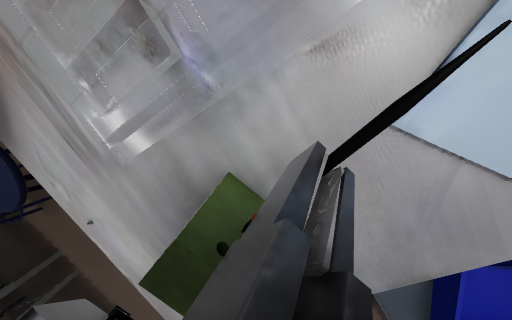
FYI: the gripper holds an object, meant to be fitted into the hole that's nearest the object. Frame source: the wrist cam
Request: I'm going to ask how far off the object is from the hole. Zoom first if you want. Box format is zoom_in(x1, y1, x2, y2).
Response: zoom_in(190, 200, 290, 300)
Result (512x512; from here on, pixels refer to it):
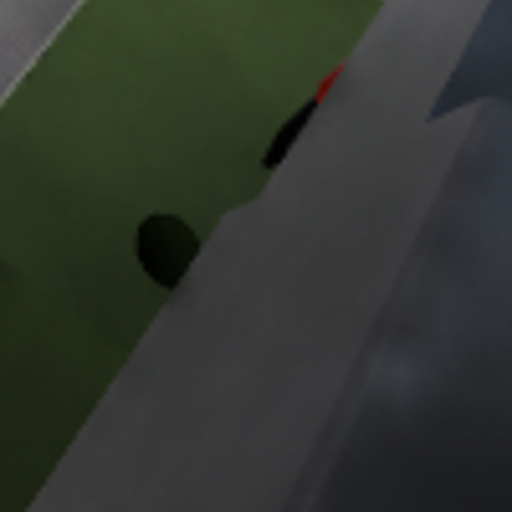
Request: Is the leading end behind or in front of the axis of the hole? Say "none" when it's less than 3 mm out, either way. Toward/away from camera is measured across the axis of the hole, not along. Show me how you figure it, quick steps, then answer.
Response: Leading end at (267, 162), hole at (169, 250)
Gap along the axis ≈ 13.1 mm
Pushed straight in, it lands at (196, 229)
Its miss has a component of 34.2 px away from the viewer
Scale that way ≈ 7.33 px/mm
Offset = 34.2 / 7.33 = 4.7 mm
=> behind
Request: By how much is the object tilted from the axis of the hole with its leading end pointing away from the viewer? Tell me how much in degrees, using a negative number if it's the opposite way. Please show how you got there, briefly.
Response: If it were straight, the object would be seen about 50° from end-on
It's seen about 44° from end-on
Its tail end leans 50 - 44 = 6° toward the viewer, so its leading end points away from the viewer
=> 6
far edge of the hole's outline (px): (192, 229)
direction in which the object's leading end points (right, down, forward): [-0.60, 0.63, 0.50]
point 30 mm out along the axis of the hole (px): (345, 83)
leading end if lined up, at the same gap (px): (241, 182)
